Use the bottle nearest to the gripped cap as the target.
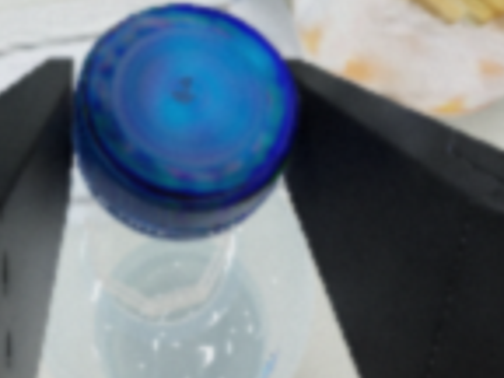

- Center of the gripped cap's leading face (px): [176, 137]
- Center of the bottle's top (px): [157, 227]

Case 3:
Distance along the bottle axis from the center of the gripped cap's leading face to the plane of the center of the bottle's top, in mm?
Can't tell exactly when looking along the axis: roughly 24 to 38 mm. A side view would help.
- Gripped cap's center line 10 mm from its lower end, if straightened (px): [174, 113]
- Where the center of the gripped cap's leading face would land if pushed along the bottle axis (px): [181, 185]

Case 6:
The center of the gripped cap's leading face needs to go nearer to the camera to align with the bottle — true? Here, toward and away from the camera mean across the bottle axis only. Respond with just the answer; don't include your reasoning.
Yes

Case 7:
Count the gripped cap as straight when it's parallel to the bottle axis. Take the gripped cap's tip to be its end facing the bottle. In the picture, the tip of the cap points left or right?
left

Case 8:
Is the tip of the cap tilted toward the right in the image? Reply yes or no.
no
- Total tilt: 9.0°
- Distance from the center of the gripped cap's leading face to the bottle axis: 9 mm
